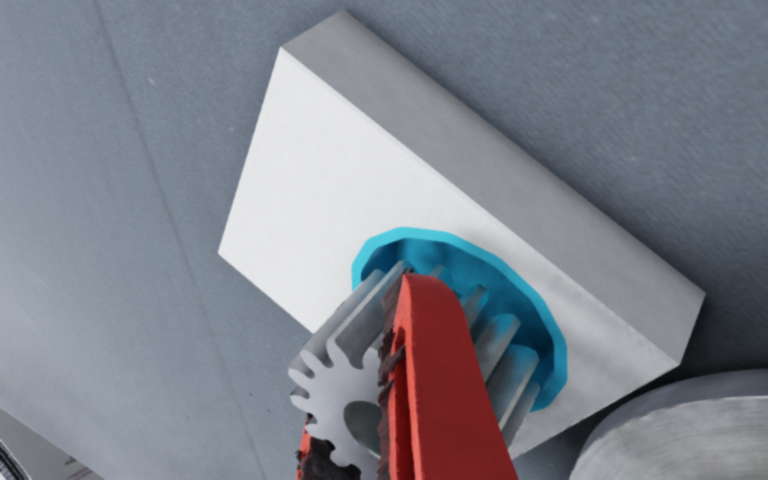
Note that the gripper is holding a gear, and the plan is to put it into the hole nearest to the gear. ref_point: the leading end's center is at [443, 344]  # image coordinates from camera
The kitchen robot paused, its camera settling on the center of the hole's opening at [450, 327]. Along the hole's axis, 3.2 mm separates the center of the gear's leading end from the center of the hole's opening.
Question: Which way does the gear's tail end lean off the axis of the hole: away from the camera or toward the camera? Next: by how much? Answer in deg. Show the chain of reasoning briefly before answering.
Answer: If it were straight, the gear would be seen about 54° from end-on
It's seen about 51° from end-on
Its tail end leans 54 - 51 = 3° toward the camera, so its leading end points away from the camera
Answer: 3° toward

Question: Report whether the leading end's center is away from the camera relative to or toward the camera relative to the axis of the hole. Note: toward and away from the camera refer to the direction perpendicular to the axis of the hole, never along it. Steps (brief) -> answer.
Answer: Leading end at [443, 344], hole at [450, 327]
Gap along the axis ≈ 3.2 mm
Pushed straight in, it lands at [450, 334]
Its miss has a component of 5.6 px away from the camera
Scale that way ≈ 2.88 px/mm
Offset = 5.6 / 2.88 = 1.9 mm
Answer: away
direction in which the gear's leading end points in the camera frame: [0.51, -0.53, 0.68]
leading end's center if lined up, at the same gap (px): [443, 337]
